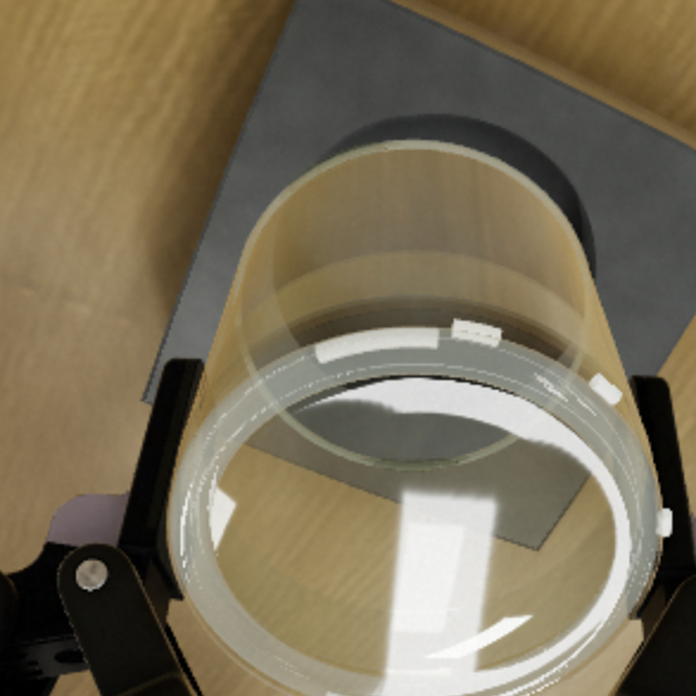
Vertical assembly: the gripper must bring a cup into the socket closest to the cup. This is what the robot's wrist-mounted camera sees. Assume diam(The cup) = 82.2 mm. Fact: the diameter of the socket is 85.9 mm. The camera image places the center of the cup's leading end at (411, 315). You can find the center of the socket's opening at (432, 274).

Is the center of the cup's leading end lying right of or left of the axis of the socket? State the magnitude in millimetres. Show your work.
Leading end at (411, 315), socket at (432, 274)
Gap along the axis ≈ 32.3 mm
Pushed straight in, it lands at (413, 261)
Its miss has a component of 19.0 px left
Scale that way ≈ 3.81 px/mm
Offset = 19.0 / 3.81 = 5.0 mm
=> 5.0 mm left

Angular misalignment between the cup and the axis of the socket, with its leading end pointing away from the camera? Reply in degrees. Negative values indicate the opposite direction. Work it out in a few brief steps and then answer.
If it were straight, the cup would be seen about 26° from end-on
It's seen about 24° from end-on
Its rear end leans 26 - 24 = 2° towards the camera, so its leading end points away from the camera
=> 2

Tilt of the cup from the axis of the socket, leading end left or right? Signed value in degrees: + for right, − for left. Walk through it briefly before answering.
Leading end at (411, 315)
50 mm back along its center line: (411, 432)
If it were straight, that would be at (406, 439)
The difference has a component of 5.6 px right
At about 5.67 px/mm, that's 5.6 / 5.67 = 1.0 mm
Its rear end leans asin(1.0 / 50) = 1° that way, so its leading end points left
=> -1

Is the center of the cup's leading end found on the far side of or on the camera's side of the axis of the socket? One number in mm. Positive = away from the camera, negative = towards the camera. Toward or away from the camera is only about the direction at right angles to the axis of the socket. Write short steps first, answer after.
Leading end at (411, 315), socket at (432, 274)
Gap along the axis ≈ 32.3 mm
Pushed straight in, it lands at (413, 261)
Its miss has a component of 12.8 px towards the camera
Scale that way ≈ 3.51 px/mm
Offset = 12.8 / 3.51 = 3.6 mm
=> -3.6

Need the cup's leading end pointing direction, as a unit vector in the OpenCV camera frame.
[-0.04, -0.34, 0.94]

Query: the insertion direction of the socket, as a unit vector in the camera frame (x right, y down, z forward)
[-0.02, -0.37, 0.93]
